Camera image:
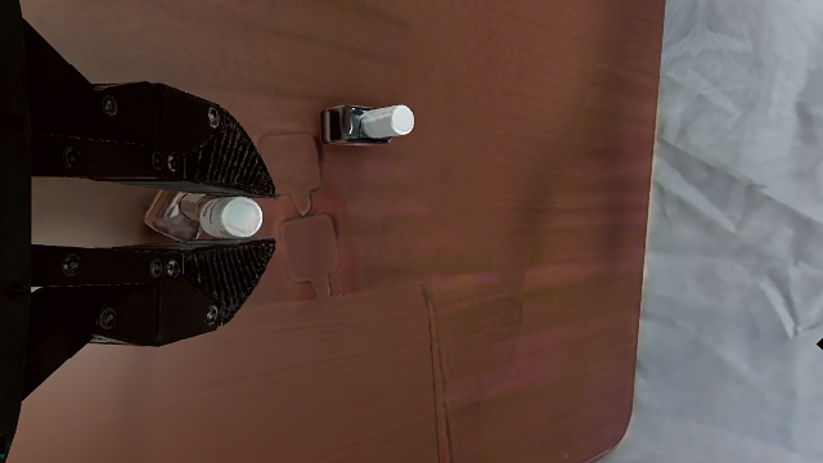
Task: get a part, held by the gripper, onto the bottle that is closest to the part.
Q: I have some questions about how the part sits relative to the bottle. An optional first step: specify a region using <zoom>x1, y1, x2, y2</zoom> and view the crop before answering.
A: <zoom>140, 160, 270, 290</zoom>
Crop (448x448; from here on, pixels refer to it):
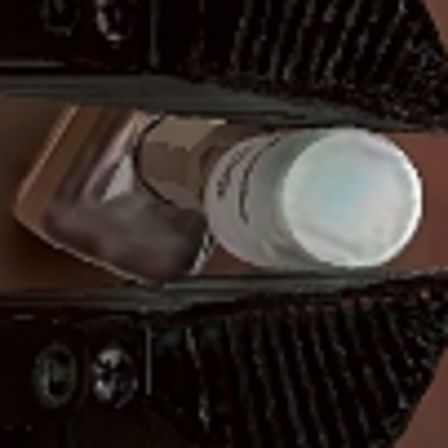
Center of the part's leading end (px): [275, 201]
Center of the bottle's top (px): [238, 170]
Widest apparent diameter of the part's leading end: 138 px
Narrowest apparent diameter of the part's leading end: 131 px
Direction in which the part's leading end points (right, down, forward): [-0.60, -0.02, 0.80]
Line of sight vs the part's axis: 15°
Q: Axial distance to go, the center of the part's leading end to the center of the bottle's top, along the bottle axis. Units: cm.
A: Unclear when looking along the axis: about 0.00 to 2.20 cm. A side view would settle it.
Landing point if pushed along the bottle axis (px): [262, 197]
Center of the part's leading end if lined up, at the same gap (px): [250, 173]
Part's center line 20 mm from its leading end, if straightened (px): [326, 215]
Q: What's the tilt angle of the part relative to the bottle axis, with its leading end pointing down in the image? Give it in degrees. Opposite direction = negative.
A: 5
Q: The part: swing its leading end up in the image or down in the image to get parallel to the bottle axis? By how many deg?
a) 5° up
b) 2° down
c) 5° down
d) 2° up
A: a
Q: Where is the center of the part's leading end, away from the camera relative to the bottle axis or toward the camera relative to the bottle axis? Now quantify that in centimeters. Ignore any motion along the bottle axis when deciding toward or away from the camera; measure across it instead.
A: Away, 0.37 cm
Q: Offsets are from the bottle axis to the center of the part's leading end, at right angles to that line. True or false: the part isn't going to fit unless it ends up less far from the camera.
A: True
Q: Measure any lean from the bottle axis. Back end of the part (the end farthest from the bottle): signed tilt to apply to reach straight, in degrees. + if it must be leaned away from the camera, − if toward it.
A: 2°
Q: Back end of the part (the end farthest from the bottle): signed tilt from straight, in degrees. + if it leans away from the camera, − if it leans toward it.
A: -2°
